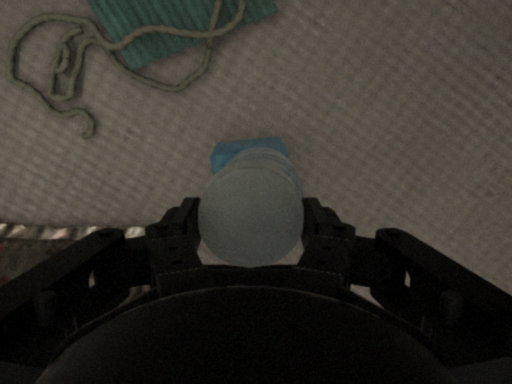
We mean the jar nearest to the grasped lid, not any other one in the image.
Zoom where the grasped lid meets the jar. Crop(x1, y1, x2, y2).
crop(160, 70, 350, 260)
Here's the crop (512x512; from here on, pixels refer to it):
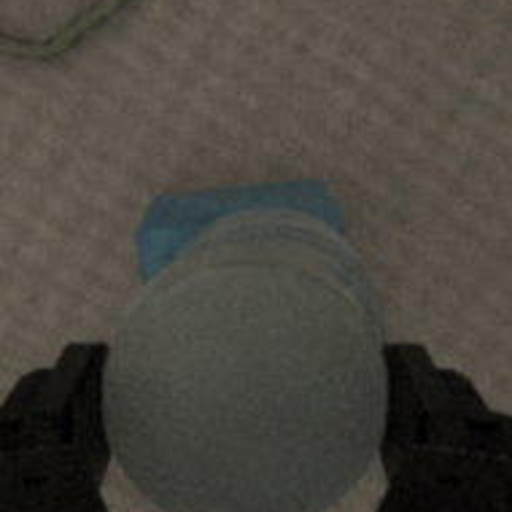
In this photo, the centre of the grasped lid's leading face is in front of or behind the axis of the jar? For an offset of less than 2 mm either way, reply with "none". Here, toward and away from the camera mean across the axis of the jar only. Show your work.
Leading end at [244, 370], jar at [272, 361]
Gap along the axis ≈ 12.3 mm
Pushed straight on, it lands at [244, 351]
Its miss has a component of 11.9 px toward the viewer
Scale that way ≈ 4.69 px/mm
Offset = 11.9 / 4.69 = 2.5 mm
Answer: in front
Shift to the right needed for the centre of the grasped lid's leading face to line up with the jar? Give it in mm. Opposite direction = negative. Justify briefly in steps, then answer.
Leading end at [244, 370], jar at [272, 361]
Gap along the axis ≈ 12.3 mm
Pushed straight on, it lands at [244, 351]
Its miss has a component of 27.7 px to the left
Scale that way ≈ 4.93 px/mm
Offset = 27.7 / 4.93 = 5.6 mm
Answer: 5.6
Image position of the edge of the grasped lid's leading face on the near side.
[234, 240]
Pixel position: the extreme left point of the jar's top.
[160, 369]
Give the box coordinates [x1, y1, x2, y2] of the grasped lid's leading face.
[113, 241, 376, 490]
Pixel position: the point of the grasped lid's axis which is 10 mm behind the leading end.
[245, 388]
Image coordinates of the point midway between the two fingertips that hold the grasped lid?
[245, 402]
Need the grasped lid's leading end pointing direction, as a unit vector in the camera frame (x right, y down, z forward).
[-0.02, -0.28, 0.96]
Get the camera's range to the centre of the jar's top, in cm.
20.2 cm
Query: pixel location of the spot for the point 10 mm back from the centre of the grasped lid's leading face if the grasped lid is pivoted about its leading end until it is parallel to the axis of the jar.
[245, 388]
